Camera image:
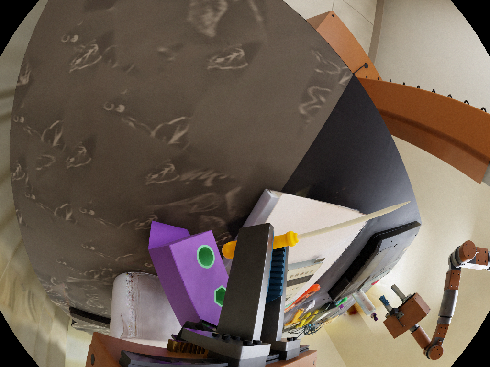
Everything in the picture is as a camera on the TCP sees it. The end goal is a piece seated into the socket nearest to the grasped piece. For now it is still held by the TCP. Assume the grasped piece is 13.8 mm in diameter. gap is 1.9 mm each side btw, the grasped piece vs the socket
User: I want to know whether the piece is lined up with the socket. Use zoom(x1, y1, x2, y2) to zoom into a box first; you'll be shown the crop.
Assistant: zoom(160, 210, 260, 310)
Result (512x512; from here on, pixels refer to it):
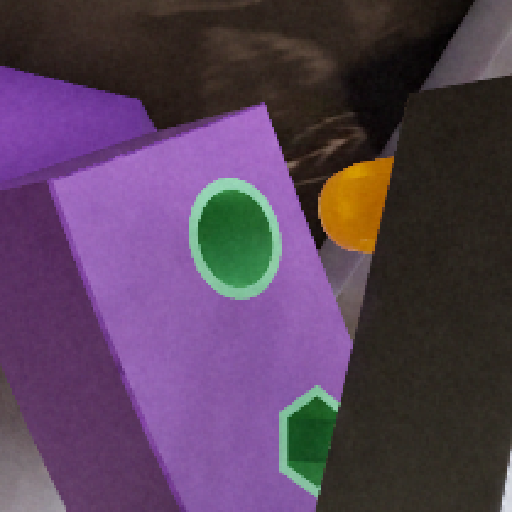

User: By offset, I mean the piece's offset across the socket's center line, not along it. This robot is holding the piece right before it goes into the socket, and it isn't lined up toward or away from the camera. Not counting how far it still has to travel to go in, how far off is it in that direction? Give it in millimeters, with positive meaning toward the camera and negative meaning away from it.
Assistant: +4 mm

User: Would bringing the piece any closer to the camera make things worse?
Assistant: Yes

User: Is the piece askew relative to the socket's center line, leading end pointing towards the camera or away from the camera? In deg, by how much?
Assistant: 2.7° towards

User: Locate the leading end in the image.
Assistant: [334, 213]

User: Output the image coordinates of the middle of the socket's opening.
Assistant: [236, 238]

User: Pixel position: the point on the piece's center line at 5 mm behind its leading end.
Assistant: [360, 209]

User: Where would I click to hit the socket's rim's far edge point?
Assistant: [272, 233]

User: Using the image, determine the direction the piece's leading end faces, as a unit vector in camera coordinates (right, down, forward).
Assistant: [-0.83, 0.32, 0.46]

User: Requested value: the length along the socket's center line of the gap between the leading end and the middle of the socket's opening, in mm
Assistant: 27

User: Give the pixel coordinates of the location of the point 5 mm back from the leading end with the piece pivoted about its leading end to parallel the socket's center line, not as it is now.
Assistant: [359, 208]

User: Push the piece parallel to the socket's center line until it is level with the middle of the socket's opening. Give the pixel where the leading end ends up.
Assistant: [217, 231]
